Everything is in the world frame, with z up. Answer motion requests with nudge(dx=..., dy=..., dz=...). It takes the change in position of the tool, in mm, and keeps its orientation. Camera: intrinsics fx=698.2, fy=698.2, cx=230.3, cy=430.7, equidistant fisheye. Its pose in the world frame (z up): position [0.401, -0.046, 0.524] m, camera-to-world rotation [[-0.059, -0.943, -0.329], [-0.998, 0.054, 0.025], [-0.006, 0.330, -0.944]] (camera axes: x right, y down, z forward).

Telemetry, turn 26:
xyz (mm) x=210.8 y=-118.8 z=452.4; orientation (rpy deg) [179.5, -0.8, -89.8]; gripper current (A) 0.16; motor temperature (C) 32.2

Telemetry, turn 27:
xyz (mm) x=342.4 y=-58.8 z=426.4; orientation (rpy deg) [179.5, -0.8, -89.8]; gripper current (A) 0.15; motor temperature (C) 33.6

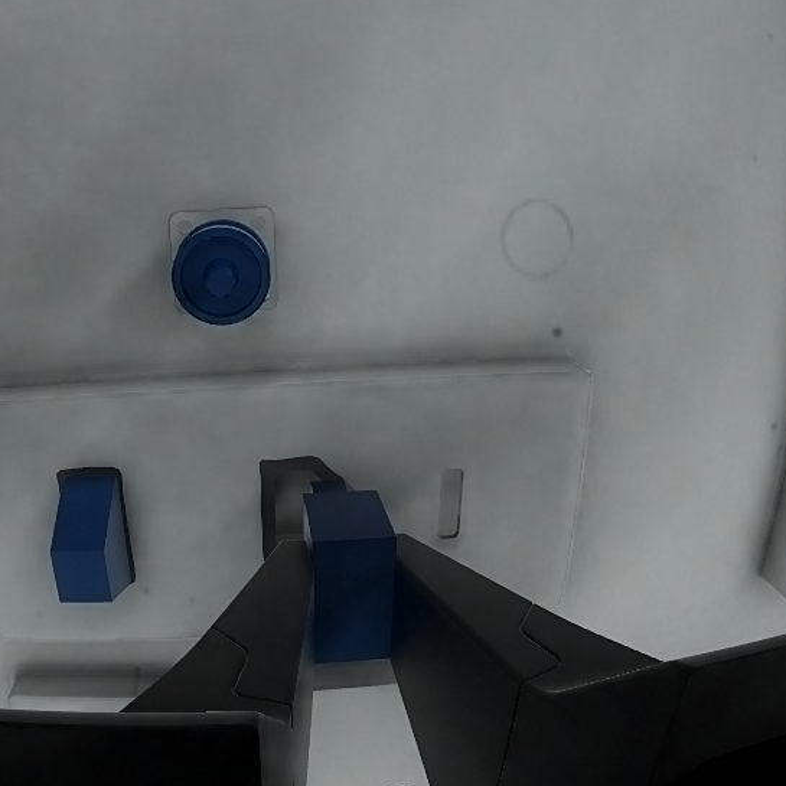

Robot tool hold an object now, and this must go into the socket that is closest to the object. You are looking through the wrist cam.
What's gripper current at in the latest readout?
0.15 A
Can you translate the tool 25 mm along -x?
nudge(dx=-25.0, dy=0.0, dz=0.0)
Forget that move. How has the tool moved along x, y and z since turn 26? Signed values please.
x=131.6 y=60.0 z=-26.0
